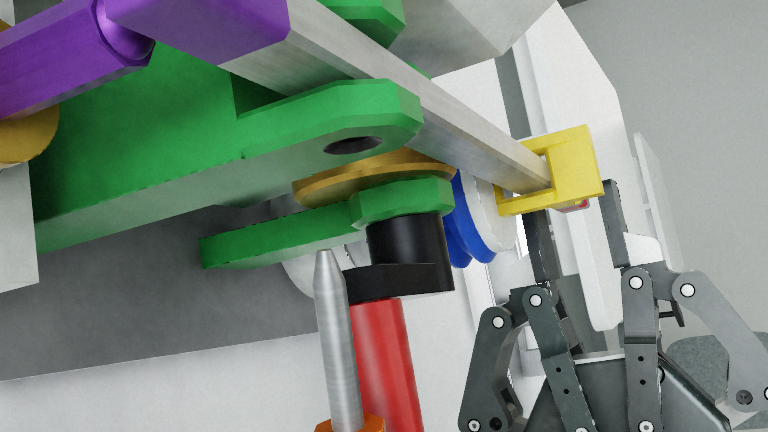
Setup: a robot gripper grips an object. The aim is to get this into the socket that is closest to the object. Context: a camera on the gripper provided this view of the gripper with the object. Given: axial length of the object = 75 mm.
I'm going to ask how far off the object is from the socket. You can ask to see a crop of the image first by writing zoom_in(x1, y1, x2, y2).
zoom_in(120, 70, 470, 420)
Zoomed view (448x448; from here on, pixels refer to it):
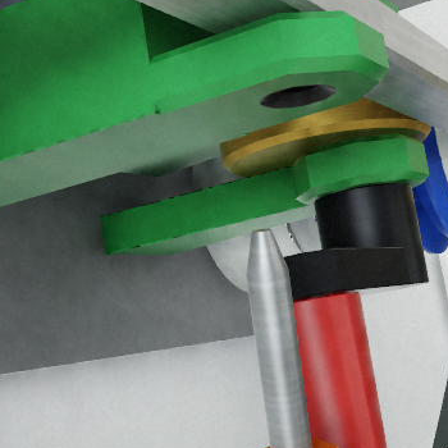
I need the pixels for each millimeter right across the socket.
7.3
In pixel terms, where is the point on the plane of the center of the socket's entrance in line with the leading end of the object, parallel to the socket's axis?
(243, 117)
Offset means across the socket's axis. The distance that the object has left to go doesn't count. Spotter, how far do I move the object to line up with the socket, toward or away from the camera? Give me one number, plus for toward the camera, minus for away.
+6 mm
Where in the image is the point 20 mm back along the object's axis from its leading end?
(280, 368)
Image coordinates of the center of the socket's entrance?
(297, 96)
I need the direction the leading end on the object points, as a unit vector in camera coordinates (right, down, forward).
[-0.13, -0.99, -0.10]
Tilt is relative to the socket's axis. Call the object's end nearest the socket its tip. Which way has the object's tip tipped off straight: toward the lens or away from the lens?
Toward the lens, by 15°.
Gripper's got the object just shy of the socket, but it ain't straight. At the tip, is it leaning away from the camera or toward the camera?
Toward
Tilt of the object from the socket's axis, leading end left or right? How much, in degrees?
right, 2°
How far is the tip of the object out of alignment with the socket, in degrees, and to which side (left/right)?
2 degrees, right
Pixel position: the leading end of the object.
(261, 230)
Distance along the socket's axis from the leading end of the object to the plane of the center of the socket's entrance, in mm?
16 mm
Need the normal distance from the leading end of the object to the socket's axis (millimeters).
10 mm
